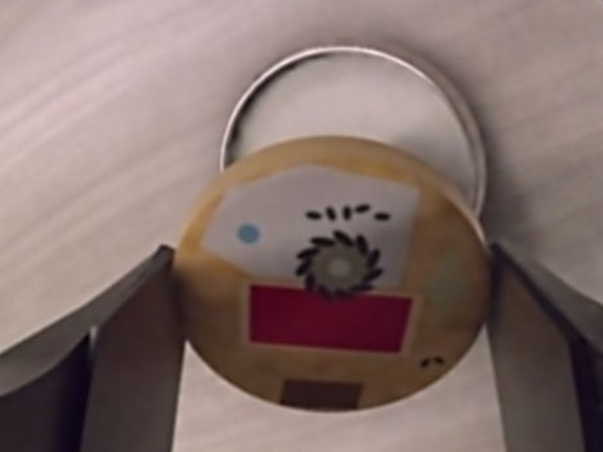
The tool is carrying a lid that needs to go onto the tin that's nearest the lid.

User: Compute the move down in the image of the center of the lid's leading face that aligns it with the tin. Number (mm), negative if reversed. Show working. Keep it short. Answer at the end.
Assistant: Leading end at x=331, y=279, tin at x=342, y=179
Gap along the axis ≈ 22.2 mm
Pushed straight on, it lands at x=352, y=246
Its miss has a component of 66.9 px down in the image
Scale that way ≈ 3.83 px/mm
Offset = 66.9 / 3.83 = 17.5 mm
Answer: -17.5

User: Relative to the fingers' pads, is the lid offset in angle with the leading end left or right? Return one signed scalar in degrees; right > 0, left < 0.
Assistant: 0

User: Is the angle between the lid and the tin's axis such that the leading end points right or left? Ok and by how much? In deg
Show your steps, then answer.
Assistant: Leading end at x=331, y=279
10 mm back along its center line: x=331, y=307
If it were straight, that would be at x=319, y=296
The difference has a component of 10.7 px right
At about 4.63 px/mm, that's 10.7 / 4.63 = 2.3 mm
Its tail end leans asin(2.3 / 10) = 13° that way, so its leading end points left
Answer: Left, 13°

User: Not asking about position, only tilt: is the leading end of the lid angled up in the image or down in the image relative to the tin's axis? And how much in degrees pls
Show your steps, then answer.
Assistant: Leading end at x=331, y=279
10 mm back along its center line: x=331, y=307
If it were straight, that would be at x=319, y=296
The difference has a component of 10.7 px down in the image
At about 4.33 px/mm, that's 10.7 / 4.33 = 2.5 mm
Its tail end leans asin(2.5 / 10) = 14° that way, so its leading end points up in the image
Answer: Up, 14°
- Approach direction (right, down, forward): [0.26, -0.40, 0.88]
